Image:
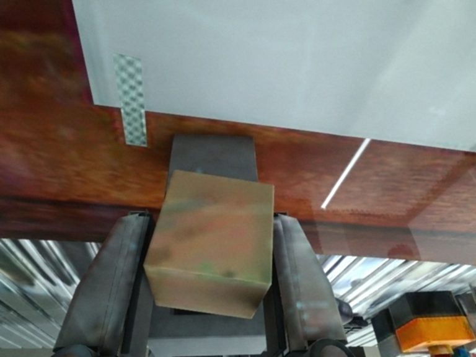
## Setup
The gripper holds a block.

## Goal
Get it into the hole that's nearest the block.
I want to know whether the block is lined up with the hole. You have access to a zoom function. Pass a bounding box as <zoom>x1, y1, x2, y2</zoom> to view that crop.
<zoom>100, 157, 300, 357</zoom>
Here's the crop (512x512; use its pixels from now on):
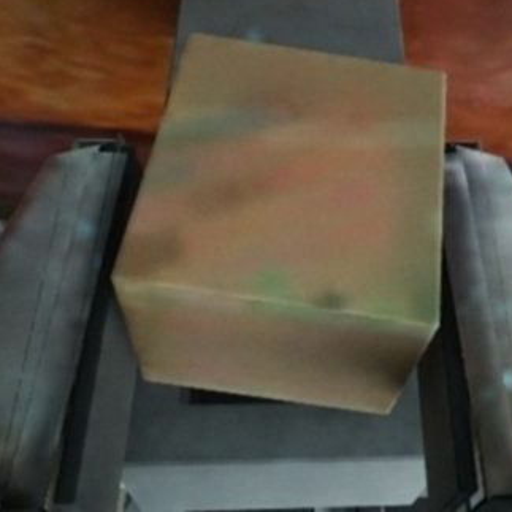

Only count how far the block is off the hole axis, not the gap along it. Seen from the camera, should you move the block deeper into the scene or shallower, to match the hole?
Deeper

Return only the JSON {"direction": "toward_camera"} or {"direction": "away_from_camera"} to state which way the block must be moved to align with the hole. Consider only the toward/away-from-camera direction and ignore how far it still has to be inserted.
{"direction": "away_from_camera"}

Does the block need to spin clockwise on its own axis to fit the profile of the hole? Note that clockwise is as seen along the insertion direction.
No

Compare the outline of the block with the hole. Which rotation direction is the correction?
Counterclockwise

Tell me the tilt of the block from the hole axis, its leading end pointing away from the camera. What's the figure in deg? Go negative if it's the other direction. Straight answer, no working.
0

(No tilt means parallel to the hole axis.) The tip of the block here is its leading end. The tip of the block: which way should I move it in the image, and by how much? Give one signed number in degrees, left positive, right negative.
-2°

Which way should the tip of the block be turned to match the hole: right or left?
Right

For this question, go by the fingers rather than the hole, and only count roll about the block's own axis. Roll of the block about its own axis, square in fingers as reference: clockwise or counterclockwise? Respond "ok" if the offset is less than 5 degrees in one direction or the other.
Clockwise

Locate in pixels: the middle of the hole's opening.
(286, 300)

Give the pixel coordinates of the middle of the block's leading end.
(285, 279)

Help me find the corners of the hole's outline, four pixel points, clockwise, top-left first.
(197, 212), (376, 214), (388, 401), (178, 404)

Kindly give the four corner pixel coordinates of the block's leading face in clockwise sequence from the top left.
(199, 166), (403, 196), (388, 416), (141, 381)

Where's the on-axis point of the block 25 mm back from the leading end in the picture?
(297, 185)

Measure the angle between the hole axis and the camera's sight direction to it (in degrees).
22 degrees

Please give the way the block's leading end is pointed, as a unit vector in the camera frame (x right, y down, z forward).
[-0.12, 0.63, 0.77]

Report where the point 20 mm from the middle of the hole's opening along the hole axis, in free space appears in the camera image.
(289, 246)

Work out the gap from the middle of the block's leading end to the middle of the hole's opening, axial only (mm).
27 mm

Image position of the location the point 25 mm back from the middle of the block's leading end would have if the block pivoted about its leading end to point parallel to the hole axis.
(290, 182)

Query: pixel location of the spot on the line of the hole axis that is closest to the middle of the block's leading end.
(291, 224)

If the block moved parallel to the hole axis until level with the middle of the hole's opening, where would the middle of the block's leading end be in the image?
(281, 349)

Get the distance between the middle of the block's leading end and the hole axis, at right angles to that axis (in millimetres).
8 mm
